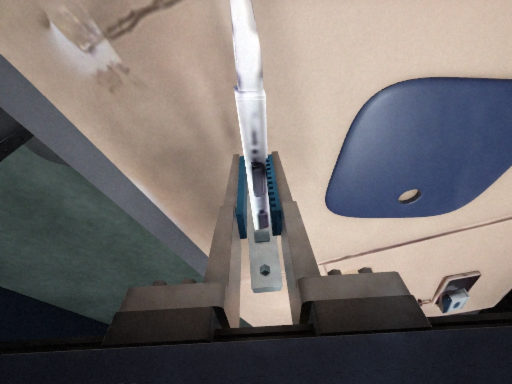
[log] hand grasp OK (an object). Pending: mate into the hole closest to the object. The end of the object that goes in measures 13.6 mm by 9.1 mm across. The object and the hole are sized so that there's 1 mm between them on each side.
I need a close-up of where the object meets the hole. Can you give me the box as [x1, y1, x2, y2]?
[230, 170, 330, 270]
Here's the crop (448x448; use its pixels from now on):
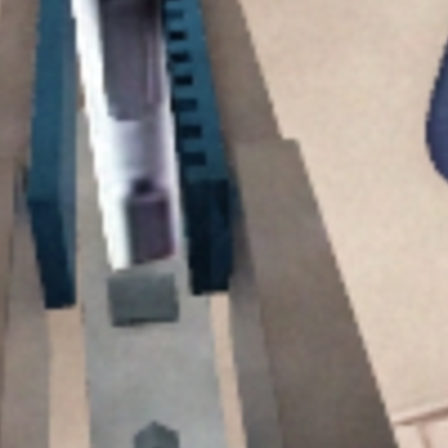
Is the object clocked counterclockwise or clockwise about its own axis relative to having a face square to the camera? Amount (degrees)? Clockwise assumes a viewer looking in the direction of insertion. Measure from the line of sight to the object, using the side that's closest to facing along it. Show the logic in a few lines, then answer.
Across its leading end, its midline runs from (108, 253) to (175, 240)
Square to the camera, that would run from (108, 249) to (176, 244)
So it's rolled about 7° counterclockwise
Answer: 7° counterclockwise
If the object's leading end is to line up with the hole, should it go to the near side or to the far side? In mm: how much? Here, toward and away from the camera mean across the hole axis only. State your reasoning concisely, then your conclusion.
Leading end at (142, 246), hole at (142, 300)
Gap along the axis ≈ 31.2 mm
Pushed straight in, it lands at (145, 296)
Its miss has a component of 3.2 px to the far side
Scale that way ≈ 4.36 px/mm
Offset = 3.2 / 4.36 = 0.7 mm
Answer: 0.7 mm to the near side
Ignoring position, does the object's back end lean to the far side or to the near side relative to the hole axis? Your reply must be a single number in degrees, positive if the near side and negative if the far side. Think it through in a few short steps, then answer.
If it were straight, the object would be seen about 21° from end-on
It's seen about 28° from end-on
Its back end leans 28 - 21 = 7° to the far side, so its leading end points to the near side
Answer: -7
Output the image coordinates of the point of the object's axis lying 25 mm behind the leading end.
(137, 179)
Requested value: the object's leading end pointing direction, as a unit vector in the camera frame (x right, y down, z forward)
[0.06, 0.59, 0.80]
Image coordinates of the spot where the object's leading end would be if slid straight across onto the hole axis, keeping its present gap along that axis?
(138, 250)
